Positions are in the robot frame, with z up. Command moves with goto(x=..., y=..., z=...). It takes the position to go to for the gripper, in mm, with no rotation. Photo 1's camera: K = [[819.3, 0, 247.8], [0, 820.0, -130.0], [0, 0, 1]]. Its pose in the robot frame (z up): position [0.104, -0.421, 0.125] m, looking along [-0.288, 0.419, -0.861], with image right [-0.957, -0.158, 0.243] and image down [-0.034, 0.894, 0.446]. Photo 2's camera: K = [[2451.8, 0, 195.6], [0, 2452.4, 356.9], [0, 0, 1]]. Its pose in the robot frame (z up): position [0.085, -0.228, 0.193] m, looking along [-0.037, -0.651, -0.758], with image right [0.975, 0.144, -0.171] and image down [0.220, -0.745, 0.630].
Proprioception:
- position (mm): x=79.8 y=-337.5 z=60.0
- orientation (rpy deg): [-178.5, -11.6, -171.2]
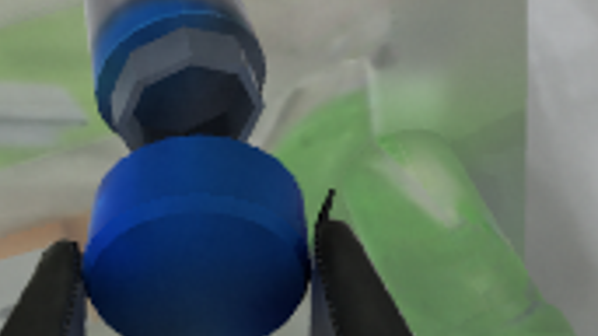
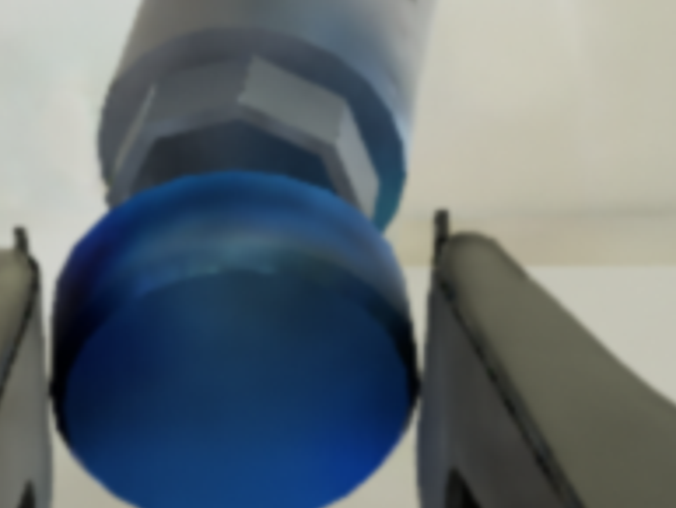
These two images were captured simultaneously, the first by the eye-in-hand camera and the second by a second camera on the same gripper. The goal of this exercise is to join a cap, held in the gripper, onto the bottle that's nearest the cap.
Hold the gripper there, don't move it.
goto(x=79.8, y=-337.5, z=60.0)
